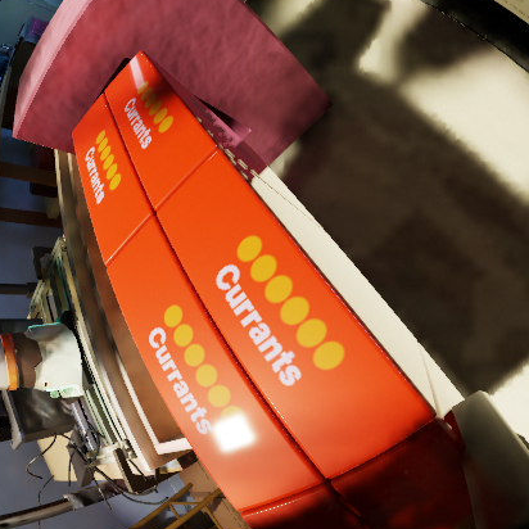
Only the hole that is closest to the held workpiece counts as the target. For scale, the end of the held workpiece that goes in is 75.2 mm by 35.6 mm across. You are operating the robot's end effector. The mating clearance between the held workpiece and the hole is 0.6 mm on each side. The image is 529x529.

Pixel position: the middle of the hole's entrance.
(172, 131)
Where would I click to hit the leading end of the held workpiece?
(176, 140)
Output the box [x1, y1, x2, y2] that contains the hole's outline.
[72, 56, 252, 179]
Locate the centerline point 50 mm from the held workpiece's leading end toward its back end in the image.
(240, 235)
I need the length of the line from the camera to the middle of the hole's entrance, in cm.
13.5 cm
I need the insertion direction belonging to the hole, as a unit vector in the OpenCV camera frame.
[-0.49, -0.75, 0.44]
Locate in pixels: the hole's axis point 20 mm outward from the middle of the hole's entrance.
(189, 162)
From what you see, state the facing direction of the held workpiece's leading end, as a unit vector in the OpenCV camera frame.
[-0.54, -0.68, 0.49]
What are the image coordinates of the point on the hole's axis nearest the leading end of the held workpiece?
(181, 148)
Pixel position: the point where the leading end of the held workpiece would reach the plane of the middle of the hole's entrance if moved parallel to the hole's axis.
(167, 123)
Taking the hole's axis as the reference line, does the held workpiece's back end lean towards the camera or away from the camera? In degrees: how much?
towards, 4°
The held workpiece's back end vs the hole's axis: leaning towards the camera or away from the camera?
towards
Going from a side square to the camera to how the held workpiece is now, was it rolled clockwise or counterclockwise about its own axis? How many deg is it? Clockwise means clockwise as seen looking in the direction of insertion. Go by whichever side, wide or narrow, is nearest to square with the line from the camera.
counterclockwise, 17°
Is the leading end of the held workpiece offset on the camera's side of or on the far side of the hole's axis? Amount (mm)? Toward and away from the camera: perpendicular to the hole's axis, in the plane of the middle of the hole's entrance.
camera's side, 5.2 mm
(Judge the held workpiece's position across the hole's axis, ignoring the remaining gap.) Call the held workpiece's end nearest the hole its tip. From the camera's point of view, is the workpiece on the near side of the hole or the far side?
The near side.
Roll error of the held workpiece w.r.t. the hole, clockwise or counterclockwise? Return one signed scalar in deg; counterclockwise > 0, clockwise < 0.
-9
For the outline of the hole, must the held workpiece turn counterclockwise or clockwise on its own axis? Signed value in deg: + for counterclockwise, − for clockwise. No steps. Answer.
9
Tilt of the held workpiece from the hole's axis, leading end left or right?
left
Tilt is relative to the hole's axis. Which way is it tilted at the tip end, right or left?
left
